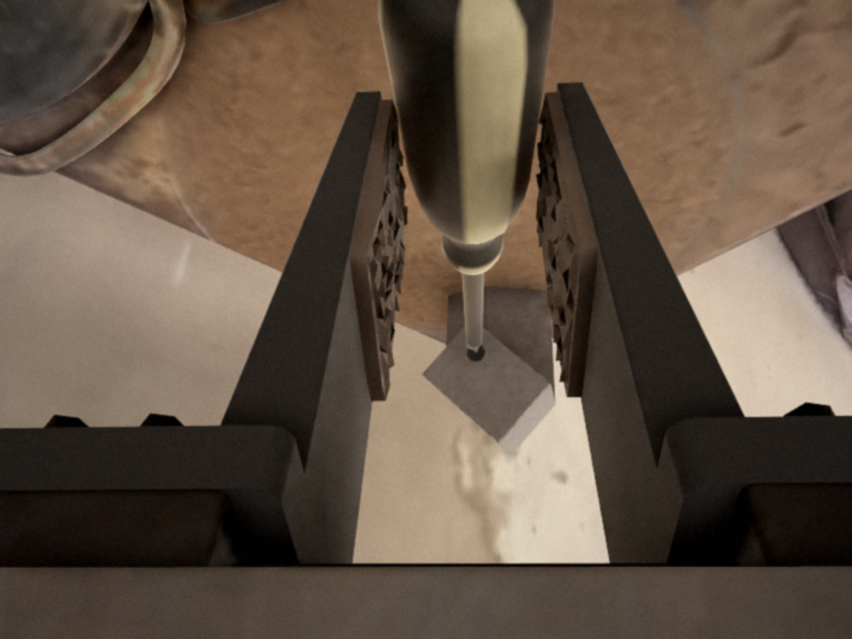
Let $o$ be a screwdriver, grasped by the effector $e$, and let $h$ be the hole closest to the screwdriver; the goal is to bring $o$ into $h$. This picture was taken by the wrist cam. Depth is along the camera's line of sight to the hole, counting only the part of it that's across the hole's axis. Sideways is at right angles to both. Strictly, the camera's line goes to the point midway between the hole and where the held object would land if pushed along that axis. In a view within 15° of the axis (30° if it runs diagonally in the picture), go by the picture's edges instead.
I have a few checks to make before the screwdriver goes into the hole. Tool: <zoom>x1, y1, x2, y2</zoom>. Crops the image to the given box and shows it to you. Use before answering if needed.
<zoom>410, 290, 530, 410</zoom>
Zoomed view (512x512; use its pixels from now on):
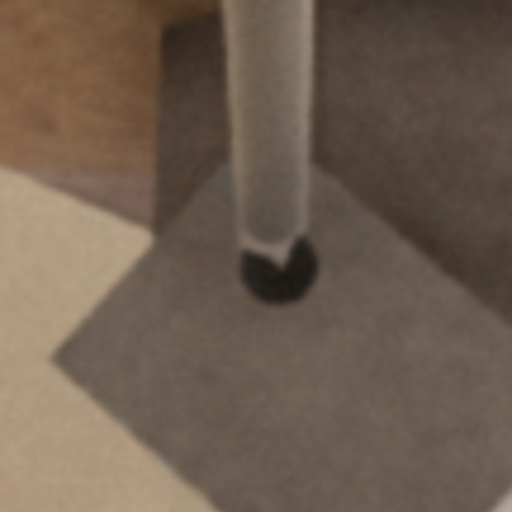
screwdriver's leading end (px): (272, 252)
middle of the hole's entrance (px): (278, 266)
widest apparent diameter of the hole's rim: 79 px
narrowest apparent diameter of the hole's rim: 74 px
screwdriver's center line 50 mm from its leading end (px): (270, 74)
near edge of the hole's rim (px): (298, 299)
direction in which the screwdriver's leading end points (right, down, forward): [0.07, 0.27, 0.96]
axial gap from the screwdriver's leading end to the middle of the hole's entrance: 6.8 mm
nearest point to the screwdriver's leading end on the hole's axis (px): (267, 248)
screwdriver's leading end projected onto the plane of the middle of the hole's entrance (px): (284, 270)
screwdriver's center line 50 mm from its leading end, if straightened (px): (167, 81)
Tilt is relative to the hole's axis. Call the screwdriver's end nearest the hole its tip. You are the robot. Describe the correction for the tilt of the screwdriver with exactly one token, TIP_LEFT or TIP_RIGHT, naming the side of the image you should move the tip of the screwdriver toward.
TIP_RIGHT
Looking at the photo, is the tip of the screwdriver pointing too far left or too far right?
It's pointing too far left.
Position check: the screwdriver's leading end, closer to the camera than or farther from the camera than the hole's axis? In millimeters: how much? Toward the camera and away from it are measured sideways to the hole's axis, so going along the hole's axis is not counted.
closer, 0.5 mm
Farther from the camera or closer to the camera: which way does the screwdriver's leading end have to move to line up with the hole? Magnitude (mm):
farther, 0.5 mm
